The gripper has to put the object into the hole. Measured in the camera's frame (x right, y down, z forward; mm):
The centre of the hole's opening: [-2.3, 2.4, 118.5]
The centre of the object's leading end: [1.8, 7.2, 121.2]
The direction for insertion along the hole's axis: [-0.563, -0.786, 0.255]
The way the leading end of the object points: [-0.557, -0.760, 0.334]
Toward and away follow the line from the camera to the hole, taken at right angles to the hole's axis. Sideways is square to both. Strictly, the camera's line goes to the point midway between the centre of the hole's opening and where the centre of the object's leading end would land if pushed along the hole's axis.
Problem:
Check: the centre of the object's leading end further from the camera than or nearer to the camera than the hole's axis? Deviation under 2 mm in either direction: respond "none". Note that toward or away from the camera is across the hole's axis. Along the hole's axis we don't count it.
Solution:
further
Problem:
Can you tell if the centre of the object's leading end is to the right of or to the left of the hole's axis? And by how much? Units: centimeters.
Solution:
right, 0.06 cm
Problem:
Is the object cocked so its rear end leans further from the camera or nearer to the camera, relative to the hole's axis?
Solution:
nearer
